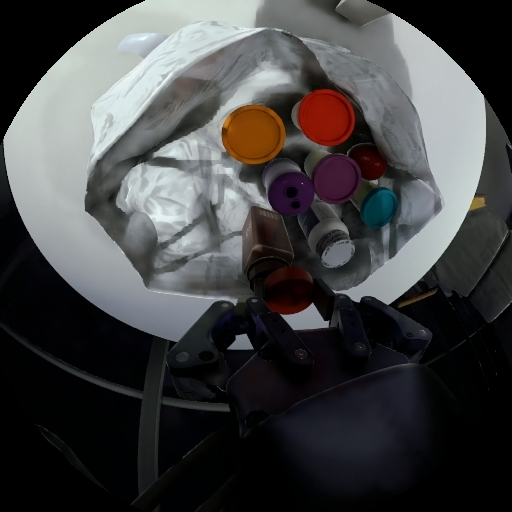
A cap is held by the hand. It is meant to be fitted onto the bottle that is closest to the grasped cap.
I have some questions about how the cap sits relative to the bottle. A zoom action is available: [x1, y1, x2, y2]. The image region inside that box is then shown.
[210, 220, 340, 350]
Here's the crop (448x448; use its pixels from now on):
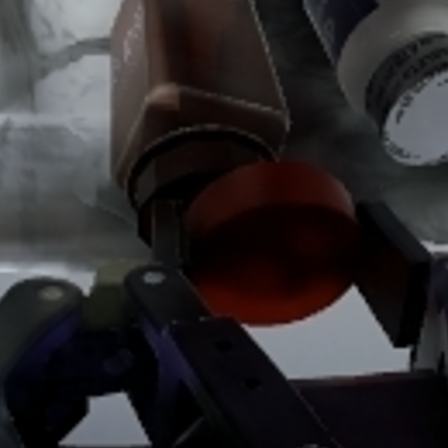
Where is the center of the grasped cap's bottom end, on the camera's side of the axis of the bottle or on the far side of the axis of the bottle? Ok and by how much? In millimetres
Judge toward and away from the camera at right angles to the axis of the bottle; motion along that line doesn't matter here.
1.0 mm to the camera's side
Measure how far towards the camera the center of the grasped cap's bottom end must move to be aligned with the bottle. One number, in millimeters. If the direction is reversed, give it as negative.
-1.0
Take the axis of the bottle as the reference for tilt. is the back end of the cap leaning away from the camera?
no
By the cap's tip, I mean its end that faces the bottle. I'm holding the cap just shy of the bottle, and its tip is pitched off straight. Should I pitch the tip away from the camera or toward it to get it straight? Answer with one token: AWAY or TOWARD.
TOWARD
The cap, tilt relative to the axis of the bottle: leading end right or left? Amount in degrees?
1° right
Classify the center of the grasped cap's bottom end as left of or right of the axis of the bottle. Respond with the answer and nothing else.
Right
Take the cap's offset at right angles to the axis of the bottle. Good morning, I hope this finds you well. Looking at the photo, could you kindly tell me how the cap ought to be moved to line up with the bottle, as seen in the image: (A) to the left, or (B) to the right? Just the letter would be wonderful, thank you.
A
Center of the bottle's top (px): [208, 221]
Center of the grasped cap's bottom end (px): [268, 229]
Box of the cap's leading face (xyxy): [181, 159, 353, 289]
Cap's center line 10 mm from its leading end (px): [274, 257]
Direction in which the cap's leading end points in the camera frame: [-0.01, -0.54, 0.84]
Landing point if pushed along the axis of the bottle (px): [264, 208]
